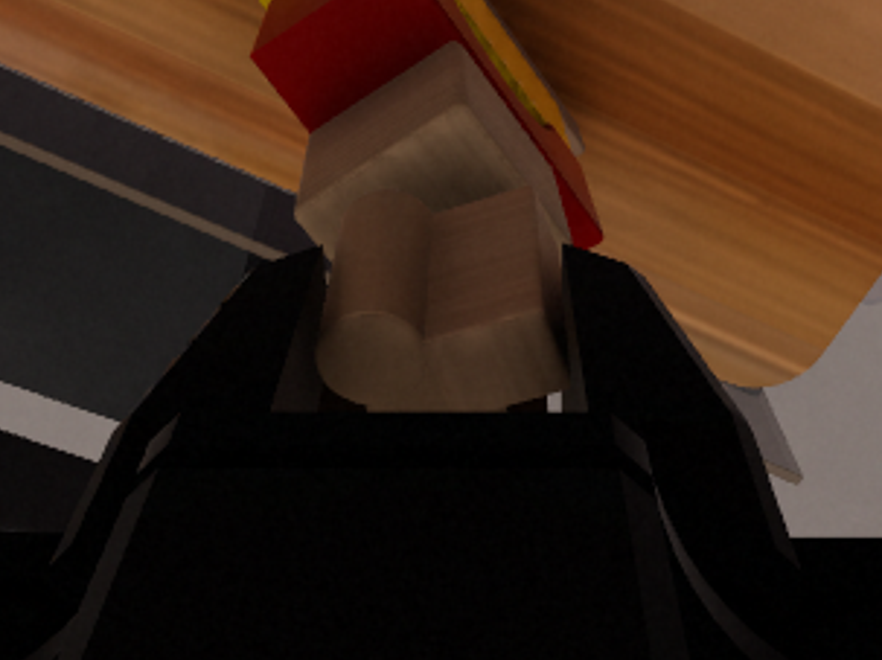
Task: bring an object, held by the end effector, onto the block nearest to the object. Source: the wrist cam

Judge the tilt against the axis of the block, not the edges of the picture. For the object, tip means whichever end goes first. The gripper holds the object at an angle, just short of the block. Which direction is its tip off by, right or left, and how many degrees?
Right, 3 degrees
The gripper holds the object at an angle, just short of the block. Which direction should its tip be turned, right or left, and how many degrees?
Left, 3 degrees
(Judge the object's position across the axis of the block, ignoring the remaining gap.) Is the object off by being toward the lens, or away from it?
Toward the lens, 2.3 mm.
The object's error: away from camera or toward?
Toward the camera.
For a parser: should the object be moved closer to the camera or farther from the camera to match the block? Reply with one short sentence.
It should be moved farther from the camera.
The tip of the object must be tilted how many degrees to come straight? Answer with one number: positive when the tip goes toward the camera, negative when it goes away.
-4°
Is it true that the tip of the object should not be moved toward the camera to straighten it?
Yes
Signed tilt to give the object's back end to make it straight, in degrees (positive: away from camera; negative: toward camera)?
-4°
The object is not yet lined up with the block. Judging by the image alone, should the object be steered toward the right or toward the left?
Toward the left
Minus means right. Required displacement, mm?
1.3 mm
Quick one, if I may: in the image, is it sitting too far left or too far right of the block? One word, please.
right
